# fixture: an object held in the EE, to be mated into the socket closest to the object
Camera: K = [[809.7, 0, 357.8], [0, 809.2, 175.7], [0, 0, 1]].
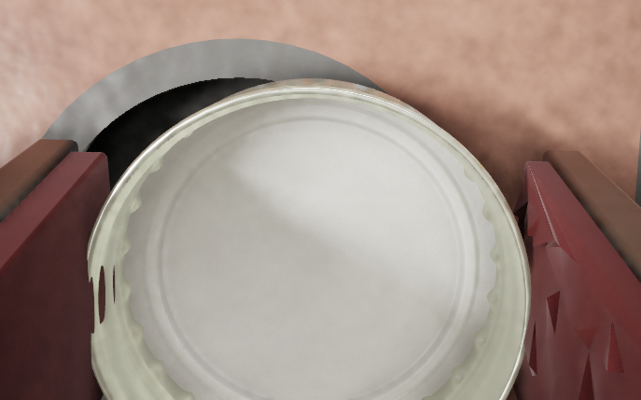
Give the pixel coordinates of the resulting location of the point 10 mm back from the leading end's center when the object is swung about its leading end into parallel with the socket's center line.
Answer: (322, 299)

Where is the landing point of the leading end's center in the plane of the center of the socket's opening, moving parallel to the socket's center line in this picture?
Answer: (309, 253)

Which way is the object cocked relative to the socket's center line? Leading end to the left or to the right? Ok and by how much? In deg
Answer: Right, 6°

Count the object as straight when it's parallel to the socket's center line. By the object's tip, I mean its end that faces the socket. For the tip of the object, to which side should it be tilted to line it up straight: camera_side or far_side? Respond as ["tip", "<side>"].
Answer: ["tip", "camera_side"]

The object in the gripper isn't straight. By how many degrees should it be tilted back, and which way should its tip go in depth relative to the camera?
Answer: 2°, tip toward the camera

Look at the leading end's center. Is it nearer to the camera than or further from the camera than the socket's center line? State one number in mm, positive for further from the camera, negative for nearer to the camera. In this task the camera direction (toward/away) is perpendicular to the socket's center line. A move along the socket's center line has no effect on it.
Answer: 0

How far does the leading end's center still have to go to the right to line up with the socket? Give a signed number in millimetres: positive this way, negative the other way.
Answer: -7

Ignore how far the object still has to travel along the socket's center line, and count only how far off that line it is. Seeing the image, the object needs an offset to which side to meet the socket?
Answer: The left

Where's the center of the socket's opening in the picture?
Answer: (241, 266)

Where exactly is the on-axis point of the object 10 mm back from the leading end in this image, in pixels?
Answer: (309, 297)

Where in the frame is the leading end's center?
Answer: (312, 263)

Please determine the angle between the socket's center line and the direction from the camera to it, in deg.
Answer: 19°

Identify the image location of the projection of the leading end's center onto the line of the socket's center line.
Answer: (242, 278)

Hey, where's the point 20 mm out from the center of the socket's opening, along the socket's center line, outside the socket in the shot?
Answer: (243, 347)

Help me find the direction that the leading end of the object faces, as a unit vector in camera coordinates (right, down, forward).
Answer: [-0.03, -0.20, 0.98]
